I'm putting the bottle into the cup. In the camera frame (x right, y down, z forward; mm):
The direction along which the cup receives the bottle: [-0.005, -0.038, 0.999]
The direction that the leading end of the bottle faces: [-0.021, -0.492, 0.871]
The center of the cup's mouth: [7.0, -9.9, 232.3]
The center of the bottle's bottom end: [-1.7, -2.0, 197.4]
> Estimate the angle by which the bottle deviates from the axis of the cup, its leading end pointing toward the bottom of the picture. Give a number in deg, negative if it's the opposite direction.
-27

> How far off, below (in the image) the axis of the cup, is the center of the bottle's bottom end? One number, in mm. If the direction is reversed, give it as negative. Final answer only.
+6.5

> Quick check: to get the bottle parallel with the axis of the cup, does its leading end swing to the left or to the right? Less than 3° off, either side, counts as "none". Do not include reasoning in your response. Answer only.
none

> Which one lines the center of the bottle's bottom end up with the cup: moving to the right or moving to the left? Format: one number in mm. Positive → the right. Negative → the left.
+8.8
